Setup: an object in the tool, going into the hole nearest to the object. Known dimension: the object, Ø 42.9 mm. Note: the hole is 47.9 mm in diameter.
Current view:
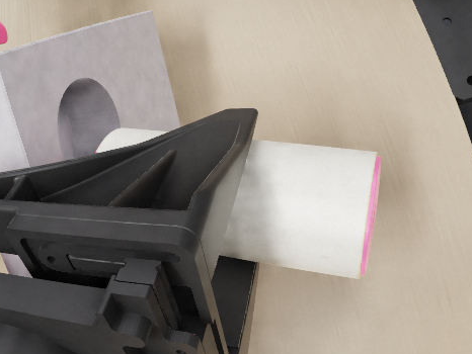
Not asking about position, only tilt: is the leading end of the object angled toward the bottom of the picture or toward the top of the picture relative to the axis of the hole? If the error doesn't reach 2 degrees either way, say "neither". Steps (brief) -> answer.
Leading end at [116, 180]
50 mm back along its center line: [233, 197]
If it were straight, that would be at [233, 172]
The difference has a component of 25.0 px toward the bottom of the picture
At about 2.76 px/mm, that's 25.0 / 2.76 = 9.1 mm
Its tail end leans asin(9.1 / 50) = 10° that way, so its leading end points toward the top of the picture
Final answer: Up
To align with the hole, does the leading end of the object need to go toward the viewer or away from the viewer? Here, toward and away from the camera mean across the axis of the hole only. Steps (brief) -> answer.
Leading end at [116, 180], hole at [92, 131]
Gap along the axis ≈ 15.8 mm
Pushed straight in, it lands at [85, 182]
Its miss has a component of 12.2 px toward the viewer
Scale that way ≈ 1.36 px/mm
Offset = 12.2 / 1.36 = 9.0 mm
Final answer: Away
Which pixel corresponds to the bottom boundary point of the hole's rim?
[97, 185]
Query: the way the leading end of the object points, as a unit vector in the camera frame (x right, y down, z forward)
[-0.89, -0.11, 0.44]
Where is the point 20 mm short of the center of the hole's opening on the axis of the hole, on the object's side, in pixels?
[131, 126]
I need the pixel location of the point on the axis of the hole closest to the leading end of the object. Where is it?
[122, 127]
